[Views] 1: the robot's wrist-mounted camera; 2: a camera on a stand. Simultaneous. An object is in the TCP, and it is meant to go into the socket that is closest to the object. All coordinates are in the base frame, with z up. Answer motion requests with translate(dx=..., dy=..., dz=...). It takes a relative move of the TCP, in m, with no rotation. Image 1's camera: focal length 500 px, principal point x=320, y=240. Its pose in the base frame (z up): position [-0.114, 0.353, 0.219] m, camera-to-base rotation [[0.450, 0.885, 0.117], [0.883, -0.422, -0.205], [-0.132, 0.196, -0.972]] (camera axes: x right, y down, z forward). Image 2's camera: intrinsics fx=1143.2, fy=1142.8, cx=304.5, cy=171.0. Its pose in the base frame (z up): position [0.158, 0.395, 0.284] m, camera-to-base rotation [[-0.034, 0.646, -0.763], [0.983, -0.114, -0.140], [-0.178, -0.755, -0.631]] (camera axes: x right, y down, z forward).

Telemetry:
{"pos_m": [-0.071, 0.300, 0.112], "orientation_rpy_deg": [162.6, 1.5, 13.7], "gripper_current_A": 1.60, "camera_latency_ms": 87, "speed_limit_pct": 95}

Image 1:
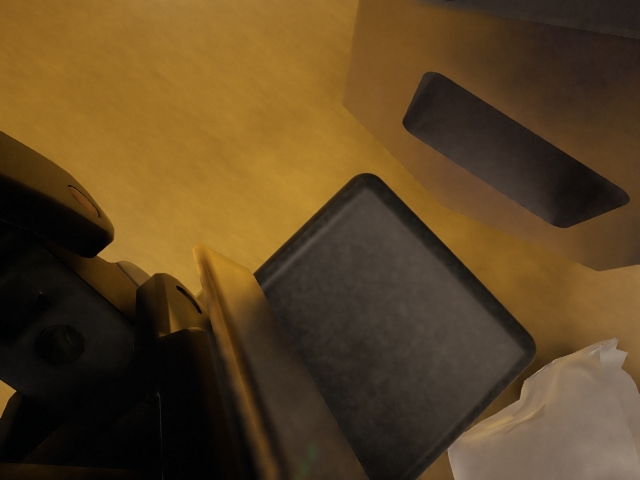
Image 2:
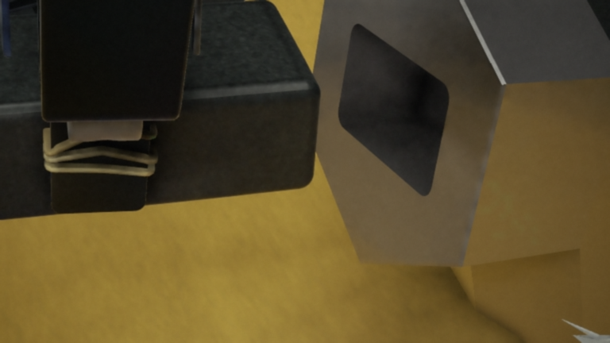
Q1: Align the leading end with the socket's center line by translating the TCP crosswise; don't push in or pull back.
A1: translate(dx=0.002, dy=-0.001, dz=-0.006)
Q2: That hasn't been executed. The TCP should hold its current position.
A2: translate(dx=0.000, dy=0.000, dz=0.000)
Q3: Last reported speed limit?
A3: 95%
